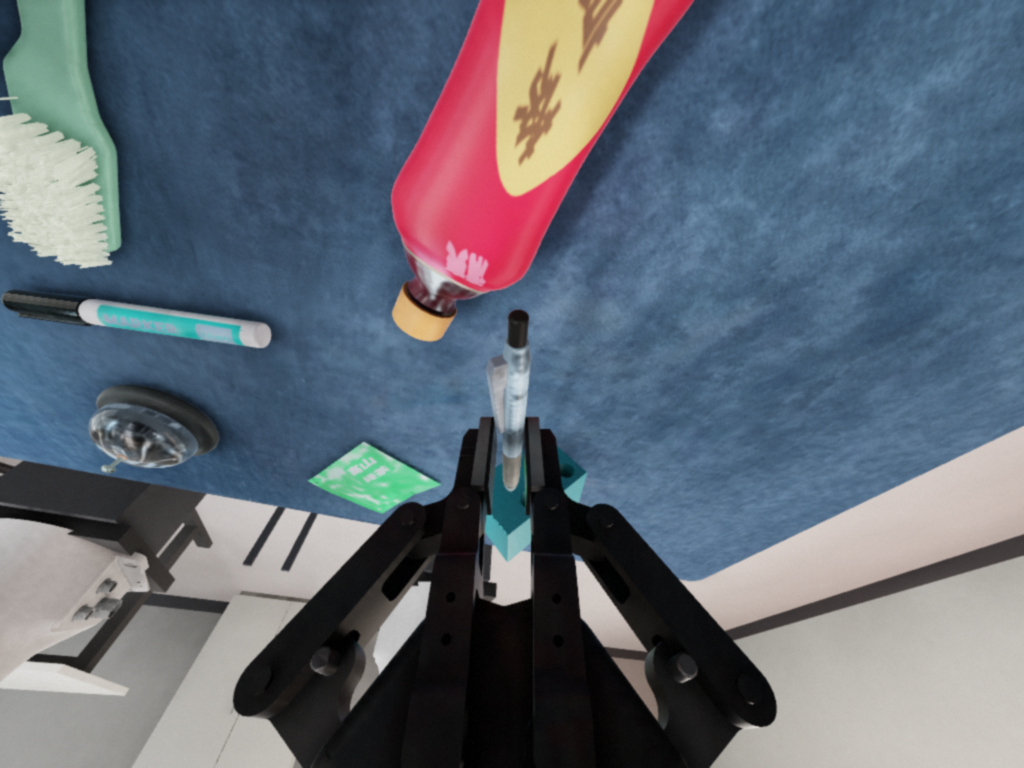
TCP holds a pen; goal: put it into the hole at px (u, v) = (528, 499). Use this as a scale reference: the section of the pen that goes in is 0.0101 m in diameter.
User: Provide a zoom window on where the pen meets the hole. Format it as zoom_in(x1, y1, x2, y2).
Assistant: zoom_in(460, 420, 580, 540)
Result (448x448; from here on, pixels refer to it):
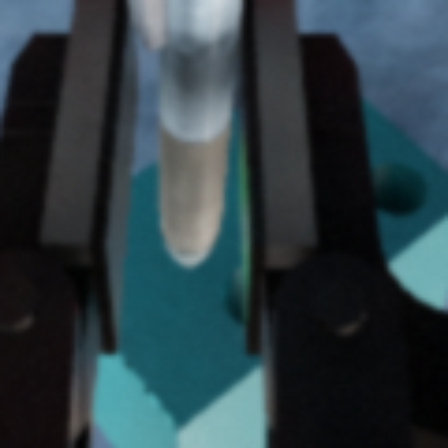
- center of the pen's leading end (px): (188, 253)
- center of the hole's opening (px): (255, 295)
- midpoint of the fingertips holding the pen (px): (185, 79)
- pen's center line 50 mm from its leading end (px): (194, 126)
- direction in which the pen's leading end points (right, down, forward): [-0.02, 0.62, 0.79]
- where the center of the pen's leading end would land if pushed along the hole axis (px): (186, 342)
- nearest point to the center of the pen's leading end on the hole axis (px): (263, 205)
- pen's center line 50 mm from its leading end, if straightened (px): (192, 65)
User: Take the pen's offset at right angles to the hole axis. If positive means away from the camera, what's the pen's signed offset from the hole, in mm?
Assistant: -11 mm
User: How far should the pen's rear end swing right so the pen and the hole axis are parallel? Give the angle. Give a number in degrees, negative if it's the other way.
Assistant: -1
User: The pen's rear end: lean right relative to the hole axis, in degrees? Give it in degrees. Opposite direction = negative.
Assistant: 1
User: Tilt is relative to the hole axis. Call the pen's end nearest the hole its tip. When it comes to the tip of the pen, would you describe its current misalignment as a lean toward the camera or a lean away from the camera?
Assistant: Away
